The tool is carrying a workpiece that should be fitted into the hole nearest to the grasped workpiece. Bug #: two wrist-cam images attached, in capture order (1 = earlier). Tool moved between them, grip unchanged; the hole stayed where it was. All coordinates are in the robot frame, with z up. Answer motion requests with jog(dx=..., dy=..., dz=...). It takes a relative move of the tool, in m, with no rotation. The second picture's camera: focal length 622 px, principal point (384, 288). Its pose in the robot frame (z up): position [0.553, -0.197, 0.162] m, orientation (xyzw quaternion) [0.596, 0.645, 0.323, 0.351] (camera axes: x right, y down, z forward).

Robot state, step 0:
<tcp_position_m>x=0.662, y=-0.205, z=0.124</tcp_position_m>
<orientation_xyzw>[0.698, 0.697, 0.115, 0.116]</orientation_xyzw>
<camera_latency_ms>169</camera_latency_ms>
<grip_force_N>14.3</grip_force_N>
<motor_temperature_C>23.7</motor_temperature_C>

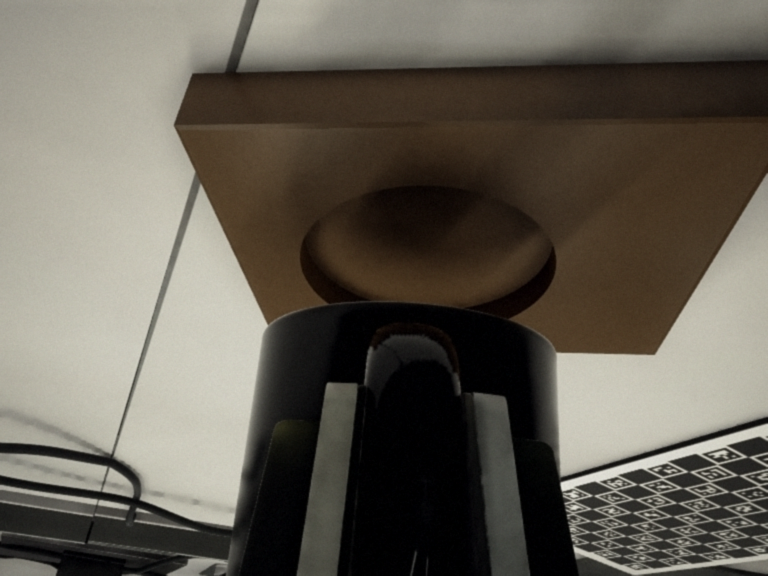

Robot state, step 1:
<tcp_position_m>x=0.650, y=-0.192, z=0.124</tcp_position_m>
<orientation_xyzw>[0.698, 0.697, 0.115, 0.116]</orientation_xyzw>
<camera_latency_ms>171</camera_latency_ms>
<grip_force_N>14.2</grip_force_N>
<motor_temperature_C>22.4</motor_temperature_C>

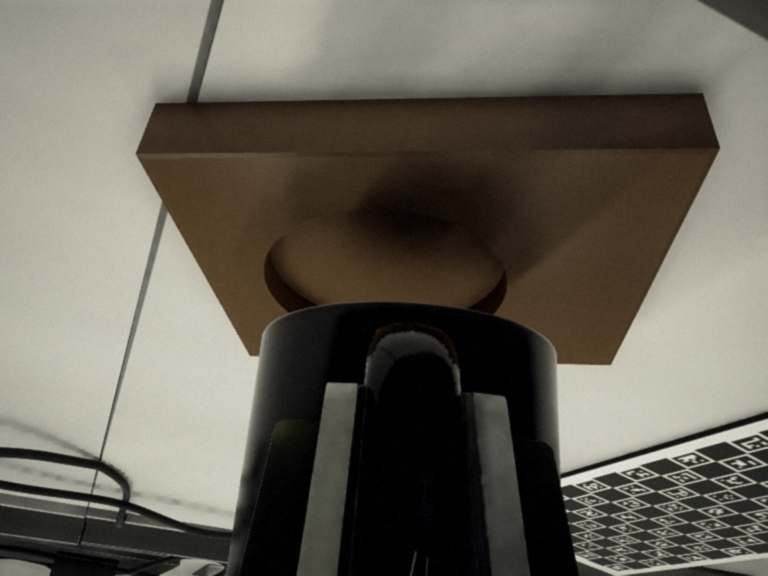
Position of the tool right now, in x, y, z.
x=0.650, y=-0.192, z=0.124
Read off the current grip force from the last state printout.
14.2 N
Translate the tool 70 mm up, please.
jog(dx=0.000, dy=0.000, dz=0.070)
